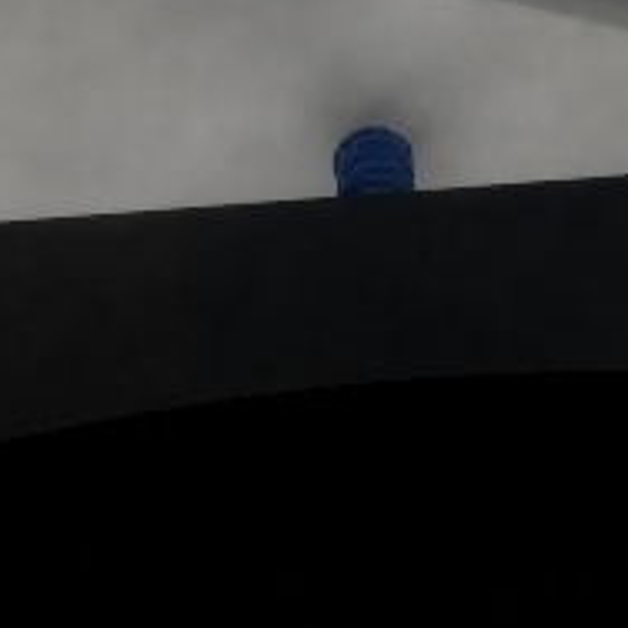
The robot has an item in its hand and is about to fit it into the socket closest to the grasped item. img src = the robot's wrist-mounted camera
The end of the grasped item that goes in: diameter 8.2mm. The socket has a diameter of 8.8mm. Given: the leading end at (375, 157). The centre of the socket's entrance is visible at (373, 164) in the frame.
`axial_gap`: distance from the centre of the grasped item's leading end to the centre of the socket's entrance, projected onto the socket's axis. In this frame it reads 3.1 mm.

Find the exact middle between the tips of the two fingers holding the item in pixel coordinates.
(362, 245)
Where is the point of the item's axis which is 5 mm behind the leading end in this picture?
(375, 182)
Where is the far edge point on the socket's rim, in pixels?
(375, 199)
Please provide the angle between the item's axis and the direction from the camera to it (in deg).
31
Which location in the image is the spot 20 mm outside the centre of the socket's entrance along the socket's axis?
(377, 270)
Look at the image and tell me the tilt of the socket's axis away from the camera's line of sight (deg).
30
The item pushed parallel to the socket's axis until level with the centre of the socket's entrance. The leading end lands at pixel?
(374, 143)
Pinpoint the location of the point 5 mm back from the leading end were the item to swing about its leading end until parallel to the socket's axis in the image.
(376, 182)
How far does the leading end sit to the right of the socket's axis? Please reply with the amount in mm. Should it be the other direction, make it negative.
0.2
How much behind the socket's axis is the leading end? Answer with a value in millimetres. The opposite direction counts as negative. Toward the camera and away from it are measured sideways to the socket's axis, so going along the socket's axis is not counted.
-2.6
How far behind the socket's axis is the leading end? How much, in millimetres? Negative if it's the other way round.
-2.6
